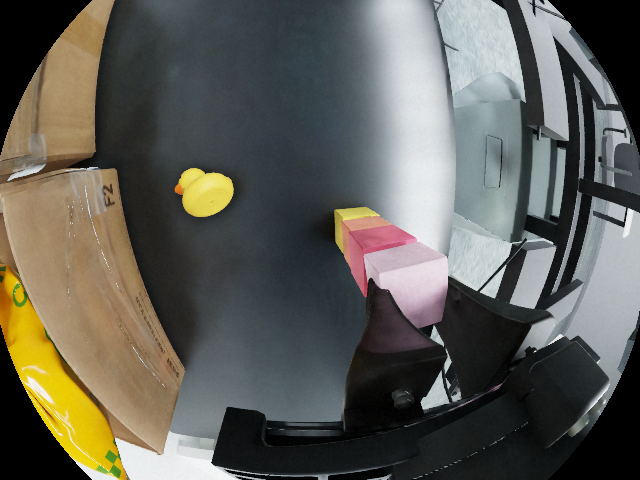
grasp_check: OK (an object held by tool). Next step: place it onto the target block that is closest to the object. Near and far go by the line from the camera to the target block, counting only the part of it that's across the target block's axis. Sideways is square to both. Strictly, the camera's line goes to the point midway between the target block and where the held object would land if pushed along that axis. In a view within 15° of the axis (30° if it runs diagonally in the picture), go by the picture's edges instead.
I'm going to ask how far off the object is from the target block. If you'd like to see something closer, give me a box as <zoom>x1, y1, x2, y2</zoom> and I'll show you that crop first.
<zoom>330, 200, 470, 340</zoom>
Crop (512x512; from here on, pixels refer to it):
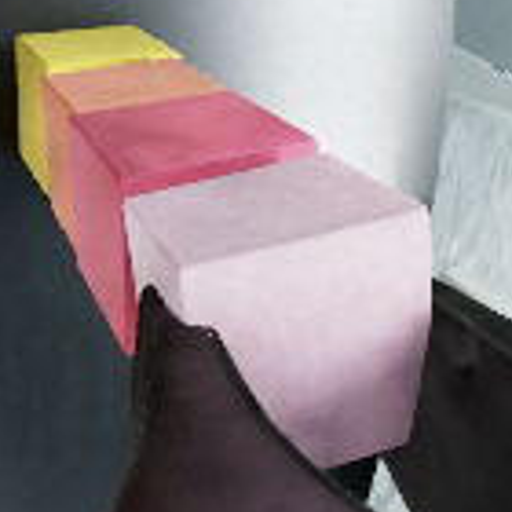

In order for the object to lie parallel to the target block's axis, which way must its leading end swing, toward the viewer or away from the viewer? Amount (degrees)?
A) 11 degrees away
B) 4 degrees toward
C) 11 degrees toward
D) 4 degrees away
C

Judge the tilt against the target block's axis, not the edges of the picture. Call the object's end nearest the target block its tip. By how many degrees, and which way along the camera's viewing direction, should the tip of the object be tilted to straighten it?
11° toward the camera

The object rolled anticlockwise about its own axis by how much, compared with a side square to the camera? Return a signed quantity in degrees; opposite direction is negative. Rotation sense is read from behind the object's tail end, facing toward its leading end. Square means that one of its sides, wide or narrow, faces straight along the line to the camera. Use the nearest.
-33

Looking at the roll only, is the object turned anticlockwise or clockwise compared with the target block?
Anticlockwise

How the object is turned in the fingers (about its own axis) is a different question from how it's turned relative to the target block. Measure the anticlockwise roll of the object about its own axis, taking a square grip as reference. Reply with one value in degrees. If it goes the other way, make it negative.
11
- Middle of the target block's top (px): (224, 251)
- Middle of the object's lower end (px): (239, 274)
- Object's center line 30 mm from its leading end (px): (309, 351)
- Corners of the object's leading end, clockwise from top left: (120, 196), (327, 150), (341, 342), (150, 391)
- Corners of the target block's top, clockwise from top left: (119, 173), (321, 137), (308, 316), (124, 360)
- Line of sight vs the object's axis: 28 degrees
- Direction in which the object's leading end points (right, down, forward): [-0.01, -0.19, 0.98]
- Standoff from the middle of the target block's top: 7.9 mm
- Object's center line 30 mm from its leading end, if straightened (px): (331, 375)
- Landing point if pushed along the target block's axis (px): (220, 253)
